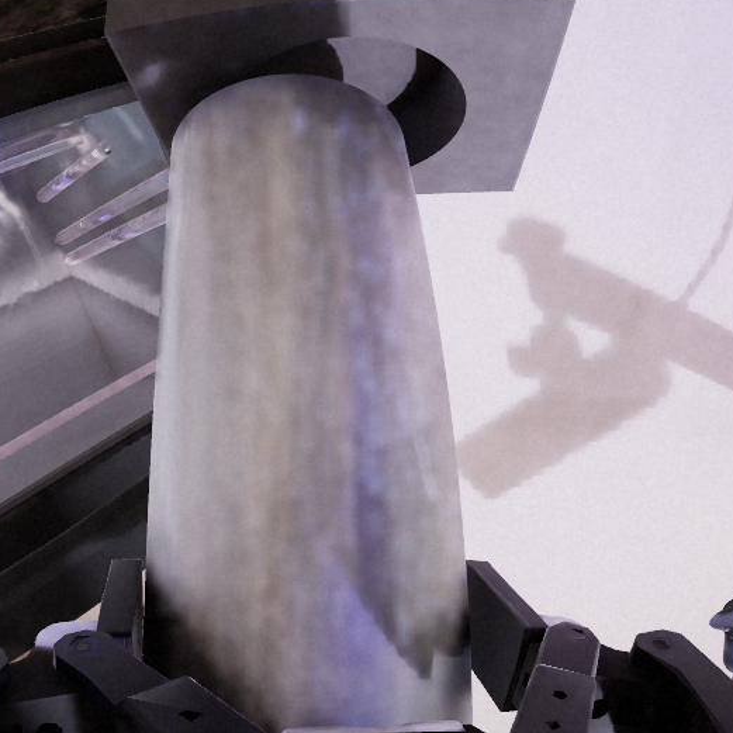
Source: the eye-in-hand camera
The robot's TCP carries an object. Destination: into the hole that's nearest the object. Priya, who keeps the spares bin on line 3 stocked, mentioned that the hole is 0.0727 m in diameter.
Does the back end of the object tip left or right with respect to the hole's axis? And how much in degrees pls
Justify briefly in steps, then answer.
Leading end at (288, 154)
50 mm back along its center line: (296, 296)
If it were straight, that would be at (299, 303)
The difference has a component of 1.5 px left
At about 3.66 px/mm, that's 1.5 / 3.66 = 0.4 mm
Its back end leans asin(0.4 / 50) = 0° that way
Answer: 0 deg
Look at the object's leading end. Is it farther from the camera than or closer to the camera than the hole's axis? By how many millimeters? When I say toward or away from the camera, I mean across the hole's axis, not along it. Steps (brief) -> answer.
Leading end at (288, 154), hole at (347, 118)
Gap along the axis ≈ 8.1 mm
Pushed straight in, it lands at (286, 133)
Its miss has a component of 9.7 px farther from the camera
Scale that way ≈ 1.9 px/mm
Offset = 9.7 / 1.9 = 5.1 mm
Answer: 5.1 mm farther
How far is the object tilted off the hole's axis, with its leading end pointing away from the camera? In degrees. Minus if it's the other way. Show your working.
If it were straight, the object would be seen about 55° from end-on
It's seen about 50° from end-on
Its back end leans 55 - 50 = 5° closer to the camera, so its leading end points farther from the camera
Answer: 5
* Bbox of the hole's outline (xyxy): [226, 37, 466, 180]
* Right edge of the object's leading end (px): (404, 146)
